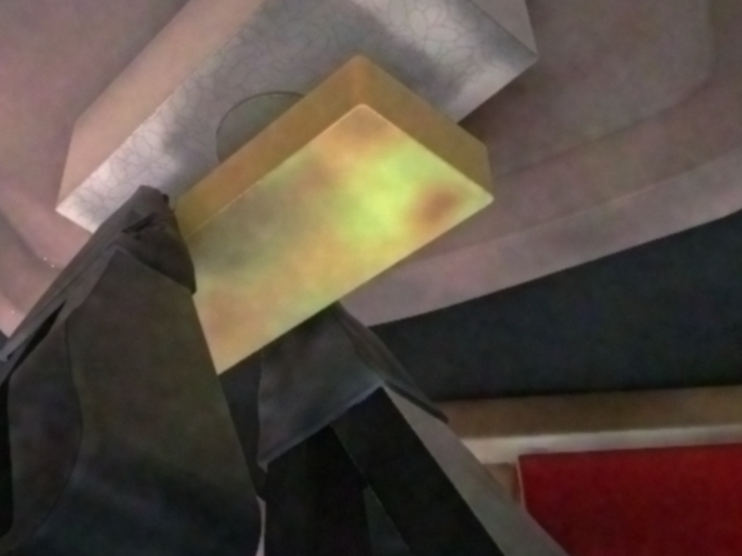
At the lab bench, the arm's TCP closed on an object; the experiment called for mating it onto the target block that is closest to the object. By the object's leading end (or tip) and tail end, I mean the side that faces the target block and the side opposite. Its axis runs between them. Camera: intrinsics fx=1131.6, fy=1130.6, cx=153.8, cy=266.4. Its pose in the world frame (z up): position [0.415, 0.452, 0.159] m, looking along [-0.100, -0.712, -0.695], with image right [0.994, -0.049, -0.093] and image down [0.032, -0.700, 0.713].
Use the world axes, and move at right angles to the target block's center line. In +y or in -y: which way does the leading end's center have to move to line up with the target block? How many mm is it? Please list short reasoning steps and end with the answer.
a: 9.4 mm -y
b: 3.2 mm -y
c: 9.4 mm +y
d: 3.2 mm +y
Move right ≈ 5.8 mm, along [1.00, -0.02, 0.00]
Move away from the camera ≈ -9.5 mm, along [-0.02, -1.00, 0.00]
y: 5.8 × -0.02 + -9.5 × -1.0 = 9.4 mm
Answer: c
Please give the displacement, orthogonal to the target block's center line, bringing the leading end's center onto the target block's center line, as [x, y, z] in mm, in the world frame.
[6.0, 9.4, 0.0]
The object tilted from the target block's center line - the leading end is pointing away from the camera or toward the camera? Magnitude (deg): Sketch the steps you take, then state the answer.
If it were straight, the object would be seen about 44° from end-on
It's seen about 49° from end-on
Its tail end leans 49 - 44 = 5° away from the camera, so its leading end points toward the camera
Answer: toward, 5 degrees
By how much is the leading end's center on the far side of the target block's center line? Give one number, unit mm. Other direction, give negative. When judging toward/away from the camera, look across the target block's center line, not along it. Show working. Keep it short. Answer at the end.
Leading end at [234, 242], target block at [277, 147]
Gap along the axis ≈ 10.9 mm
Pushed straight on, it lands at [237, 193]
Its miss has a component of 47.5 px away from the camera
Scale that way ≈ 4.98 px/mm
Offset = 47.5 / 4.98 = 9.5 mm
Answer: 9.5
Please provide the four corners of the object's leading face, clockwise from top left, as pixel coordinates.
[30, 317], [359, 50], [490, 147], [146, 377]
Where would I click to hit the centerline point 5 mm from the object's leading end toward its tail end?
[233, 268]
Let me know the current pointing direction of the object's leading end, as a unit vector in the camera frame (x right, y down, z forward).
[0.09, -0.76, 0.64]
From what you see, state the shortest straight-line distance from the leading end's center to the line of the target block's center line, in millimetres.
11.2 mm
